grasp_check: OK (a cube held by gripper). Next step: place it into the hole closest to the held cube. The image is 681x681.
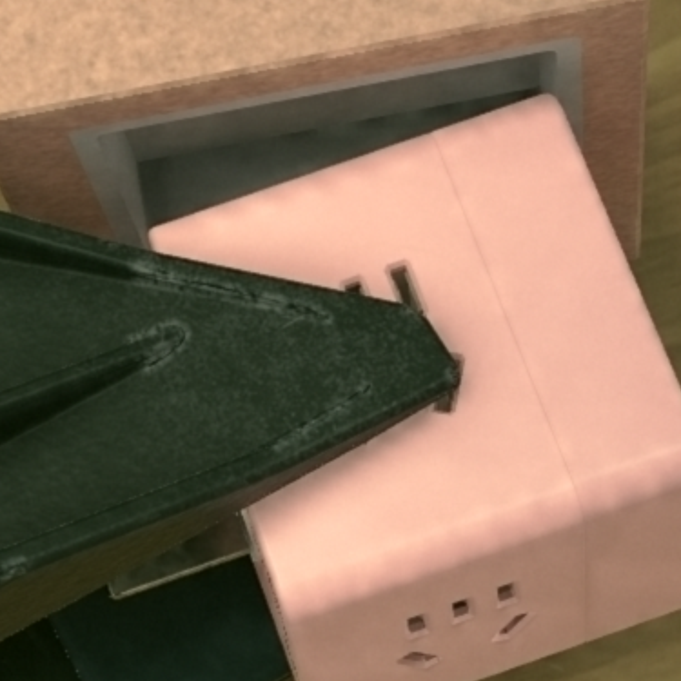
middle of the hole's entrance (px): [342, 165]
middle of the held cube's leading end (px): [361, 238]
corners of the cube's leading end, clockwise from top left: [143, 222], [551, 82], [556, 253], [188, 380]
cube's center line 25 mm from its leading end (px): [420, 391]
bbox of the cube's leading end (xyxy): [143, 82, 556, 380]
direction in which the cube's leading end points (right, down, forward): [-0.32, -0.85, 0.41]
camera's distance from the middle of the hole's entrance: 49.9 cm
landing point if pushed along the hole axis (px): [347, 164]

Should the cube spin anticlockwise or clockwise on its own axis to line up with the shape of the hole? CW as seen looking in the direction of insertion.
anticlockwise

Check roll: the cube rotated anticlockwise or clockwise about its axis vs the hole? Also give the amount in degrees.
2.1° clockwise

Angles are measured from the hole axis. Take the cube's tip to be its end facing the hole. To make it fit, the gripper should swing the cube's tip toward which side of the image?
Right

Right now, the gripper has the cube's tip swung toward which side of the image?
Left

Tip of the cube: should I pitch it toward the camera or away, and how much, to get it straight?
Toward, 7.6°

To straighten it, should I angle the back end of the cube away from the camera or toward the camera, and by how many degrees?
Away from the camera, 7.6 degrees

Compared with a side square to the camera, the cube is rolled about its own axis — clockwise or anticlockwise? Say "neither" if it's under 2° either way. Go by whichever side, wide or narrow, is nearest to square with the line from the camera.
clockwise
